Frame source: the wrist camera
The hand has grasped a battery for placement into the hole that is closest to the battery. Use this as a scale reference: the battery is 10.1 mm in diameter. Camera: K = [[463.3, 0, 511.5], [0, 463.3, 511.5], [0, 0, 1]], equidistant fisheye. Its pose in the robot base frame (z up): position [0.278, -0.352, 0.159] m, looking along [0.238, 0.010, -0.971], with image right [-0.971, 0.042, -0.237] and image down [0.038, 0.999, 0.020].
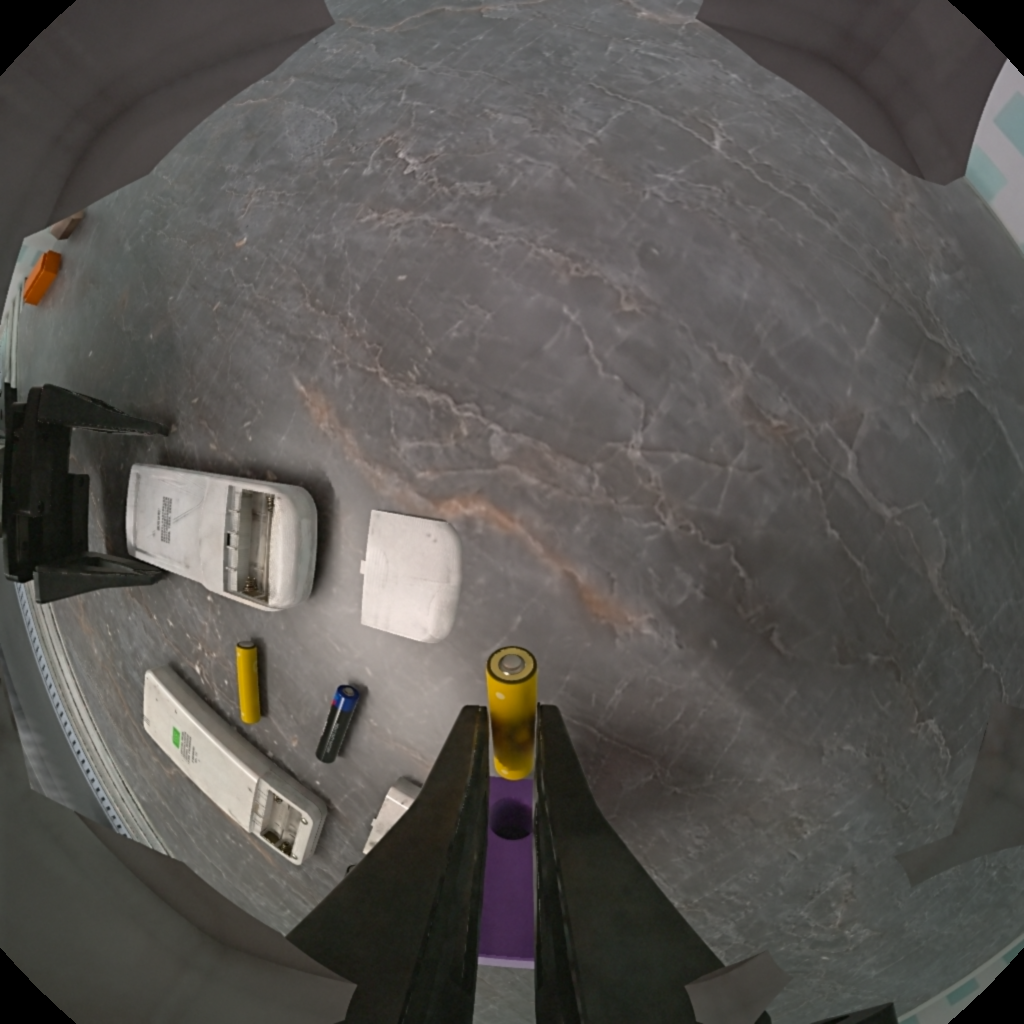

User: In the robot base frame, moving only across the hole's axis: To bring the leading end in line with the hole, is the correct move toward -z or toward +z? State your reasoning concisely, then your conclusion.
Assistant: Move to the right ≈ -0.1 mm, along [-0.97, 0.06, -0.22]
Move away from the viewer ≈ -5.2 mm, along [0.17, -0.49, -0.86]
z: -0.1 × -0.22 + -5.2 × -0.86 = 4.5 mm
So: +z

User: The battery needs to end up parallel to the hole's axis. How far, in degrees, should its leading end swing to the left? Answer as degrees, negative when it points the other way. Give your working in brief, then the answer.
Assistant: Leading end at (514, 765)
30 mm back along its center line: (512, 701)
If it were straight, that would be at (515, 699)
The difference has a component of 3.1 px to the left
At about 4.69 px/mm, that's 3.1 / 4.69 = 0.7 mm
Its rear end leans asin(0.7 / 30) = 1° that way, so its leading end points to the right
So: 1

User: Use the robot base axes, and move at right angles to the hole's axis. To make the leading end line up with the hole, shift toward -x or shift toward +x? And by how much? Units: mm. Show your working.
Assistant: Move to the right ≈ -0.1 mm, along [-0.97, 0.06, -0.22]
Move away from the viewer ≈ -5.2 mm, along [0.17, -0.49, -0.86]
x: -0.1 × -0.97 + -5.2 × 0.17 = -0.8 mm
So: -x, 0.8 mm

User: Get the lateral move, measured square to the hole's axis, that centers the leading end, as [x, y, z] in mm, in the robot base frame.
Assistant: [-0.8, 2.5, 4.5]

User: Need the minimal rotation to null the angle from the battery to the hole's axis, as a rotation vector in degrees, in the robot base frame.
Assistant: [1, -1, -1]

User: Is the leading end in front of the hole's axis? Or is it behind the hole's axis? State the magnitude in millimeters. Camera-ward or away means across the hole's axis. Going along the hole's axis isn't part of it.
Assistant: Behind, 5.2 mm

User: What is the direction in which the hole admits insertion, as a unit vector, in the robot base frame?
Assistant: [0.16, 0.87, -0.46]

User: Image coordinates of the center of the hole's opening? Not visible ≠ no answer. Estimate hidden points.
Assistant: (512, 817)

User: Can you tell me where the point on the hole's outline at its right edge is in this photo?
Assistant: (538, 818)

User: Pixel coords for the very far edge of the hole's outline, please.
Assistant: (513, 796)

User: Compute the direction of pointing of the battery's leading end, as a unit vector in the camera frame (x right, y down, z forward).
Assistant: [0.01, 0.86, 0.51]

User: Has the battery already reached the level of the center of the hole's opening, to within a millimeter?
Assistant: No

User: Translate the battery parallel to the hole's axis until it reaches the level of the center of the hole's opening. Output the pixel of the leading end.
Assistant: (513, 802)
